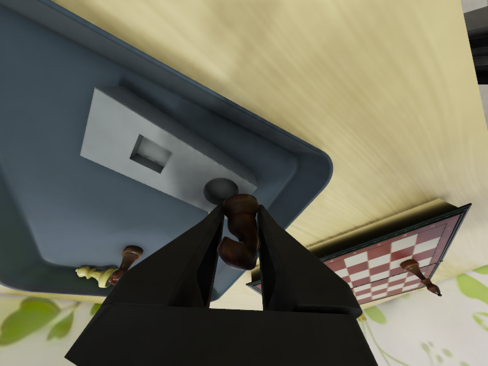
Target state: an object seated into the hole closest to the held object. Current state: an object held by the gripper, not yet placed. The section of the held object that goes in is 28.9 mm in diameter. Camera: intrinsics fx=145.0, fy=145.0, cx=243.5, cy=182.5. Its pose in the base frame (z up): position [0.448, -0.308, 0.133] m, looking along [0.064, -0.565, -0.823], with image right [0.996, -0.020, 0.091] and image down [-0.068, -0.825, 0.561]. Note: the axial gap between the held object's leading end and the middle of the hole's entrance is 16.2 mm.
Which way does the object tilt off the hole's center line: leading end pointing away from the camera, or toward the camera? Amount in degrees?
toward, 16.2°
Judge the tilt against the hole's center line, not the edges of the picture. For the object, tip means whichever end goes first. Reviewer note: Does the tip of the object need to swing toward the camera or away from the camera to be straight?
The tip needs to swing 16.2° away from the camera.
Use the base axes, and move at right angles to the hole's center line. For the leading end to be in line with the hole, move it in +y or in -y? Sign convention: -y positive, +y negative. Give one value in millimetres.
0.1
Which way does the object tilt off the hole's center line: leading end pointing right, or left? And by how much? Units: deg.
left, 1.2°
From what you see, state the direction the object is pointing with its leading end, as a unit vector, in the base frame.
[0.00, 0.28, -0.96]
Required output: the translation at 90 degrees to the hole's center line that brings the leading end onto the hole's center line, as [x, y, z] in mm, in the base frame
[-15.9, -0.1, 0.0]
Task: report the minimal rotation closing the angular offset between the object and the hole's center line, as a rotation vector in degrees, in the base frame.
[-16, 0, 0]
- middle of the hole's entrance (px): (221, 192)
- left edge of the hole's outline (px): (203, 193)
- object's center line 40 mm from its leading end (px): (245, 257)
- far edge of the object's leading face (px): (239, 211)
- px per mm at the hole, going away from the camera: 0.9
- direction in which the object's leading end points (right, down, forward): [-0.10, -0.77, 0.63]
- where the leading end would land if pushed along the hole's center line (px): (239, 191)
